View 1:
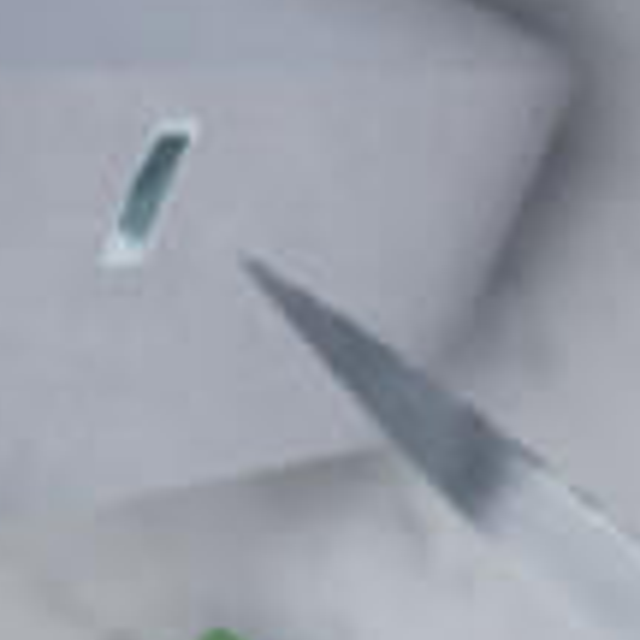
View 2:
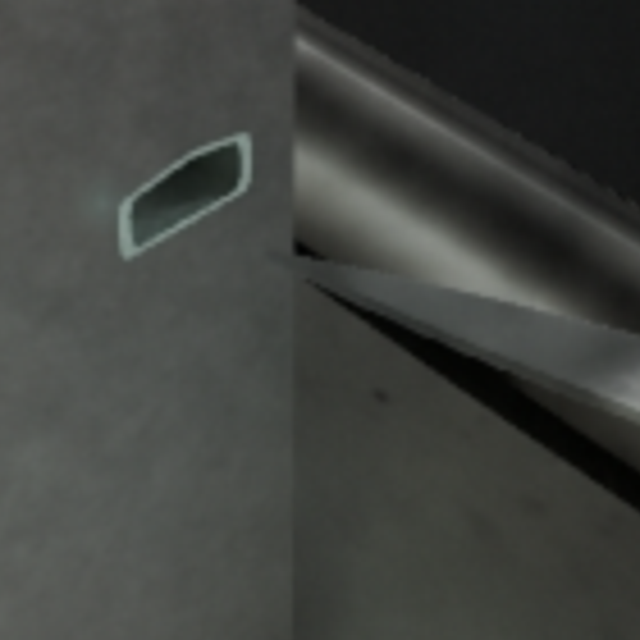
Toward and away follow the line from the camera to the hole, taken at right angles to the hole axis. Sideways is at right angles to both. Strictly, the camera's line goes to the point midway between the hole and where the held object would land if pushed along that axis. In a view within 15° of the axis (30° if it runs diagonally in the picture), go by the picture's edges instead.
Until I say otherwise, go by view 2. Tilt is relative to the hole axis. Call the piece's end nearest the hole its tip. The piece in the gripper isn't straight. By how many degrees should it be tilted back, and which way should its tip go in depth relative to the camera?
16°, tip toward the camera
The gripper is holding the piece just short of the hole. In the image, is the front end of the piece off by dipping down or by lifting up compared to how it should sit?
down
